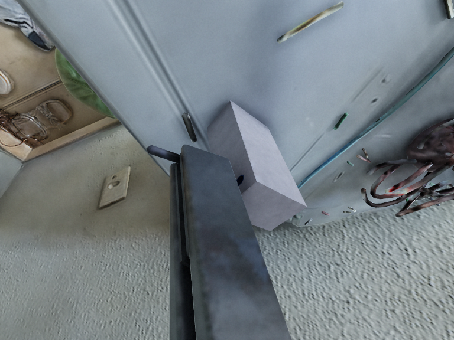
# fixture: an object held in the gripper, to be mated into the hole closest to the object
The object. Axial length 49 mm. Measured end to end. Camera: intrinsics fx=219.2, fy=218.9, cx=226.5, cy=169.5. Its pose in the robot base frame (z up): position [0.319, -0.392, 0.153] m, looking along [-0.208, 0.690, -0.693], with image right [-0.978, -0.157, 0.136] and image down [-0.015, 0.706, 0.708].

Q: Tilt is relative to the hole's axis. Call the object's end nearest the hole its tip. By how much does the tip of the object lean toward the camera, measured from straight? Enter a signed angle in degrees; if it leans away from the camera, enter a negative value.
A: 4.4°
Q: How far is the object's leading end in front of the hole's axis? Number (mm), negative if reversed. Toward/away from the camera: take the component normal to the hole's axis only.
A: -2.6
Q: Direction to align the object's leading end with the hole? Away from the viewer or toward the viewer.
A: toward
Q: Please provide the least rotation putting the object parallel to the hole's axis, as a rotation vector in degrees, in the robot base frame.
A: [0, 0, -7]
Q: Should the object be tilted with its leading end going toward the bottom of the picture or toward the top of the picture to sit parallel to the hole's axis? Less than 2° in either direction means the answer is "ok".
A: down
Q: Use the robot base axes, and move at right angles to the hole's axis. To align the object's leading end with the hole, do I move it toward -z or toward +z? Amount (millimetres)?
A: 2.0 mm +z
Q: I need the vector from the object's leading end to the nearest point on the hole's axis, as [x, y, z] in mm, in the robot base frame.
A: [-0.9, -1.4, 2.0]
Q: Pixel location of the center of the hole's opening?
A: (239, 180)
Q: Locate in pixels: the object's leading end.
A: (235, 178)
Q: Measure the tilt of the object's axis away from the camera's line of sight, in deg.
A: 59.4
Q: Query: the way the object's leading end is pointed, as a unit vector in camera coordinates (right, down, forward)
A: [0.83, 0.30, 0.47]
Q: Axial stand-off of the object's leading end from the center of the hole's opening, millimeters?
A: 1.3 mm
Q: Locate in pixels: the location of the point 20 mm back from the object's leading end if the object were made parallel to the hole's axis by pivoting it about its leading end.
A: (205, 164)
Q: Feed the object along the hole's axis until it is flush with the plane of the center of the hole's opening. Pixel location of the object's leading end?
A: (237, 179)
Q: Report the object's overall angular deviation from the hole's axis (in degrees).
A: 7.2
